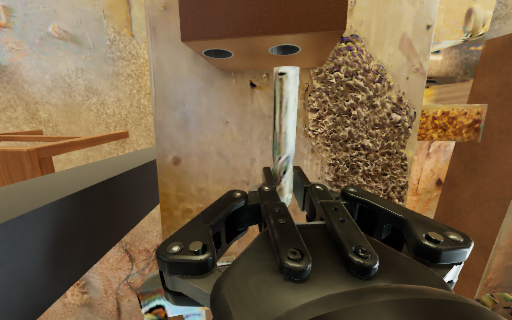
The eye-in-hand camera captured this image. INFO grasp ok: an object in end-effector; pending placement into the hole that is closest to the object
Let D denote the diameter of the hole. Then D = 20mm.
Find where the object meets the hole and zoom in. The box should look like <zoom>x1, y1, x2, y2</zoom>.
<zoom>200, 0, 330, 130</zoom>
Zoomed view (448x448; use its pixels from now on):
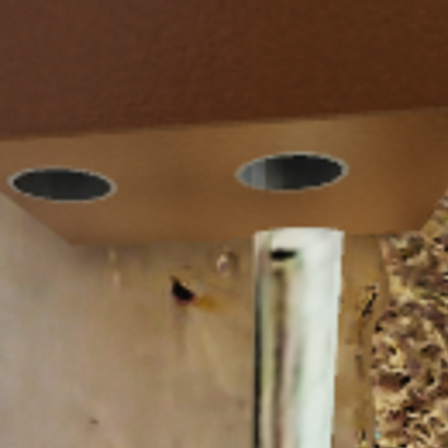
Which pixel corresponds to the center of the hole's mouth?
[291, 173]
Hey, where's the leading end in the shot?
[298, 234]
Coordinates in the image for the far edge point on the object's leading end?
[298, 240]
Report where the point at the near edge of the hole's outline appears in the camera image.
[291, 155]
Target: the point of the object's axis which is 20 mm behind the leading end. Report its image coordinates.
[294, 336]
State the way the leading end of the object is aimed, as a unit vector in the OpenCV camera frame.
[0.00, -0.96, -0.30]
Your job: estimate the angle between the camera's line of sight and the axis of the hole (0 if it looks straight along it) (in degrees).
73
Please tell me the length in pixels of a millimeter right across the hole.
5.0
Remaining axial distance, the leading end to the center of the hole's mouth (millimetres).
11 mm
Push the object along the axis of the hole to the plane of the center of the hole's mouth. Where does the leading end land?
[299, 174]
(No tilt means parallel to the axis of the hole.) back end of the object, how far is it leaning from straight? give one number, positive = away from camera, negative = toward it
+6°
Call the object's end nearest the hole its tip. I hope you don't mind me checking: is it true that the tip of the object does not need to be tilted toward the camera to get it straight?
Yes
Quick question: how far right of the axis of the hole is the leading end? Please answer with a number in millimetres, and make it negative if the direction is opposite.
+2
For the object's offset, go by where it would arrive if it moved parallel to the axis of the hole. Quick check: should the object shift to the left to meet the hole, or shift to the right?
It should shift to the left.
